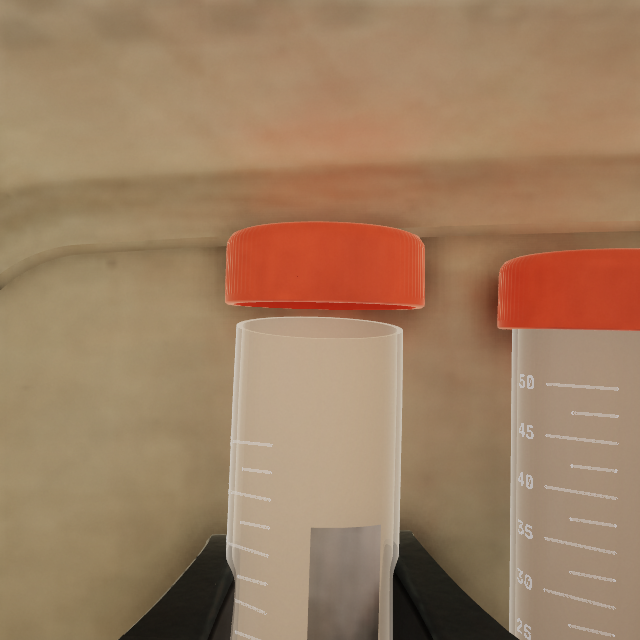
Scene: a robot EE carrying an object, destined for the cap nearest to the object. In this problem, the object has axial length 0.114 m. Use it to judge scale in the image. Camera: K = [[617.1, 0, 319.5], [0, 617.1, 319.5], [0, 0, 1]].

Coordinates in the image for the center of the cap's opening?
[324, 306]
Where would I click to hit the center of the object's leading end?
[319, 329]
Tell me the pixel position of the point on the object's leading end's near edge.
[319, 316]
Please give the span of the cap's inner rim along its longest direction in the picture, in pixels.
183
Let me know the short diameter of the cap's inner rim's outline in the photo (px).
7
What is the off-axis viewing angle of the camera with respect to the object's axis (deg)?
83
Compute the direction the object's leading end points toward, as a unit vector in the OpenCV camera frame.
[0.03, -0.99, 0.14]
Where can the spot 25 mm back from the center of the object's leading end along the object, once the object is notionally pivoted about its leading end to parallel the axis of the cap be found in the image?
[317, 468]
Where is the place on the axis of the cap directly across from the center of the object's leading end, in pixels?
[324, 329]
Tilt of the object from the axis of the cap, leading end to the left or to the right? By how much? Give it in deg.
1 degree right
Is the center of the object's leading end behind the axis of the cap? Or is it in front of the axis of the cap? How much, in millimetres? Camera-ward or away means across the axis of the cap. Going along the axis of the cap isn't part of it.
Unclear from this view: somewhere between 8.0 mm in front and 11.0 mm behind. A closer look or another angle would help.
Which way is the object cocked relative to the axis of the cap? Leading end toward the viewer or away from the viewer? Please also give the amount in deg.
7 degrees away
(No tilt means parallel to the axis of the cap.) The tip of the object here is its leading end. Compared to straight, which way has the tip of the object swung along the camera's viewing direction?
Away from the camera
